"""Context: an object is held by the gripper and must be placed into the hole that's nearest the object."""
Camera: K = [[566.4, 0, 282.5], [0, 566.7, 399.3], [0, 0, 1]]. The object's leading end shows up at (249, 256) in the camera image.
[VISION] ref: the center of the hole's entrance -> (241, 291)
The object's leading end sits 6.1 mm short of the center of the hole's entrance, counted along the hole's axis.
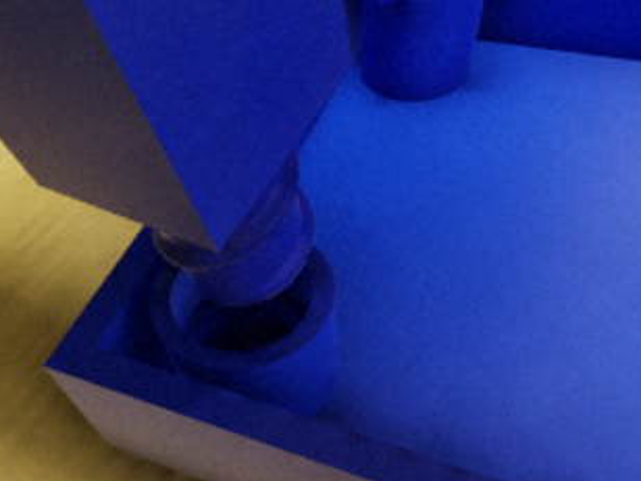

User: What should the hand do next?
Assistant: Swing the object's upper end 10° right and 3° away from the camera, pivoting on its bottom. Shift the object 2.5 mm left and 1.5 mm toward the camera. Then slide it straight in.

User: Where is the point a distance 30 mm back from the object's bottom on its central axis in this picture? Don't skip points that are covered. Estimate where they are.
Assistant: (173, 91)

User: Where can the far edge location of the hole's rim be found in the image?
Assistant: (231, 240)

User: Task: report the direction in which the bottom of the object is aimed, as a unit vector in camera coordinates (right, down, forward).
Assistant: [0.24, 0.40, 0.88]

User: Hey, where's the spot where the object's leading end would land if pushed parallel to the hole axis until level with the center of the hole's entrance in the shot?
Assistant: (254, 281)
